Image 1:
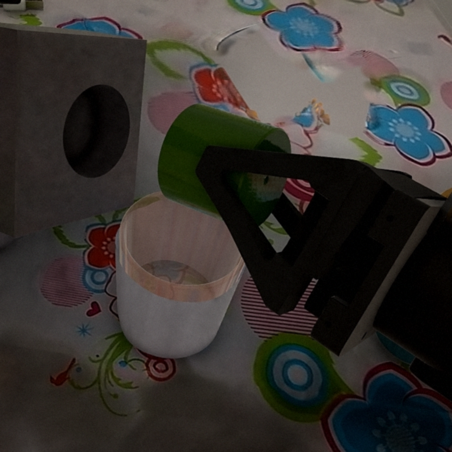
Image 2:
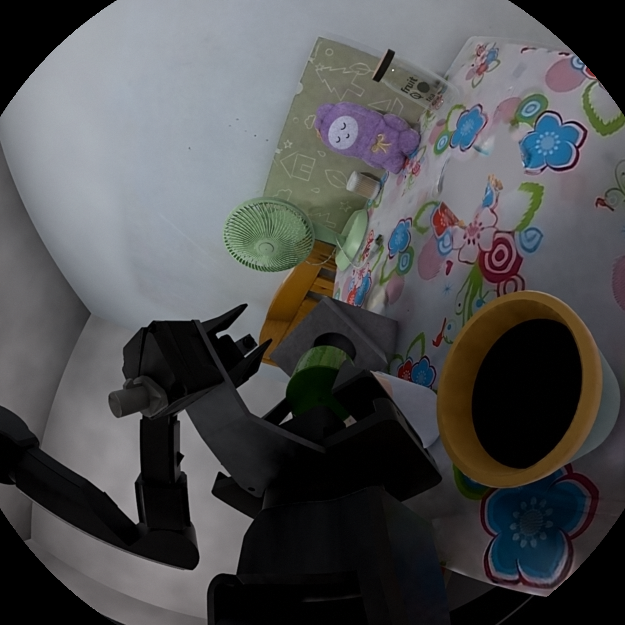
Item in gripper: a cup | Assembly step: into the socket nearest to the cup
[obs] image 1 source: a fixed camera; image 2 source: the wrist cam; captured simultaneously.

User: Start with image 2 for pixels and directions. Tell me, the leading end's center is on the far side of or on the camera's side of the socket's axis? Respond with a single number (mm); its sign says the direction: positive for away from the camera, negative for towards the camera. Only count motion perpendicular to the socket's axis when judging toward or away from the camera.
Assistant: -2

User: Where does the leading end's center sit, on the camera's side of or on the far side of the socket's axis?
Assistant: Camera's side
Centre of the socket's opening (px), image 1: [98, 132]
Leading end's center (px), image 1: [189, 153]
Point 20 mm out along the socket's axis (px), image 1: [125, 139]
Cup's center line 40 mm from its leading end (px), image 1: [256, 177]
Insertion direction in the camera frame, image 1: [-0.84, -0.27, 0.47]
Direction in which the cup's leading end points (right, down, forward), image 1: [-0.84, -0.34, 0.43]
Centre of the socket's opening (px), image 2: [332, 355]
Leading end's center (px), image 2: [325, 373]
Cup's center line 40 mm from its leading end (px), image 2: [321, 395]
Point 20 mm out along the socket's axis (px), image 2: [330, 361]
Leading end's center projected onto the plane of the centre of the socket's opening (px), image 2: [333, 353]
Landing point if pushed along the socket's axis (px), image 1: [101, 130]
